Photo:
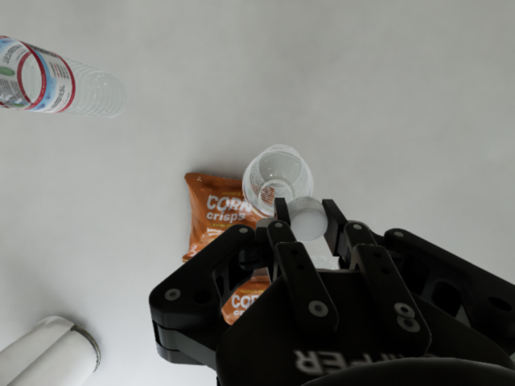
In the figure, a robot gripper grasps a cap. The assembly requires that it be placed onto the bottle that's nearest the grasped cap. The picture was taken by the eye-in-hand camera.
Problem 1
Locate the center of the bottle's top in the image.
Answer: (275, 195)
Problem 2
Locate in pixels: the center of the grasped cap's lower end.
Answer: (303, 213)
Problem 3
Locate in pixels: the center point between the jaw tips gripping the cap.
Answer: (301, 210)
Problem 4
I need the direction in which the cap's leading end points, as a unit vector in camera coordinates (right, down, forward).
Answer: [0.02, -0.50, 0.87]
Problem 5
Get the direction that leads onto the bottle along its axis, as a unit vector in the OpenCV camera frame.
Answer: [0.11, -0.23, 0.97]
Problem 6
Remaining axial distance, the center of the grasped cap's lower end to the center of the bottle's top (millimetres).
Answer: Can't tell exactly when looking along the axis: about 18 to 38 mm. A side view would help.
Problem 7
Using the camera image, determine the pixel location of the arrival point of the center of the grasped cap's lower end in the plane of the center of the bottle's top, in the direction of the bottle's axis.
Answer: (301, 204)
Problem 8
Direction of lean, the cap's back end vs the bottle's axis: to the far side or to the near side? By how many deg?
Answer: 17 deg to the far side
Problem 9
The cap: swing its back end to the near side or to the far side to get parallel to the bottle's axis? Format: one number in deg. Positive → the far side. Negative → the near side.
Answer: -17
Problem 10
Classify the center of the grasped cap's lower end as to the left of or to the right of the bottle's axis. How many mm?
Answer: 19.0 mm right
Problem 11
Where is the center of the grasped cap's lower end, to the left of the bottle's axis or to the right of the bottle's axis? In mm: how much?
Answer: 19.0 mm right
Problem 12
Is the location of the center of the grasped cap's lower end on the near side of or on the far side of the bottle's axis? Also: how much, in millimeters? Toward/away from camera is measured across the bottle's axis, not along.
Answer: 8.6 mm to the far side
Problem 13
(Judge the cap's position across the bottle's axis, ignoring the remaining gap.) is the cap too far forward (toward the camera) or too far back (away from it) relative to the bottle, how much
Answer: too far back, 8.6 mm
